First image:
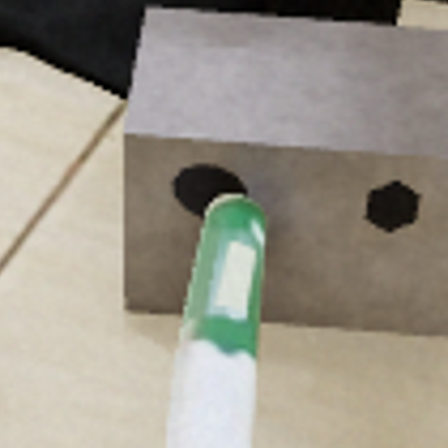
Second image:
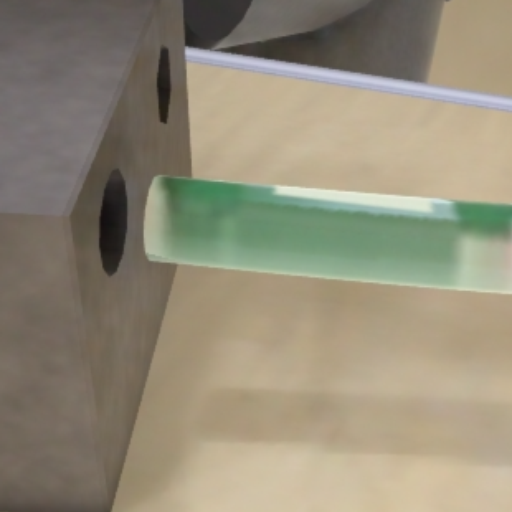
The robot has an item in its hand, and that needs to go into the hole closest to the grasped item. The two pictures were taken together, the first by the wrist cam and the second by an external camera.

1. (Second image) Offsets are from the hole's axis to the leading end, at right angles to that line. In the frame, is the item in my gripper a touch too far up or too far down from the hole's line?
up
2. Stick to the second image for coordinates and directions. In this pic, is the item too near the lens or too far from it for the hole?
Too far
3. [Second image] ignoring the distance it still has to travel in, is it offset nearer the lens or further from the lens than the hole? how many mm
further from the lens, 5.5 mm
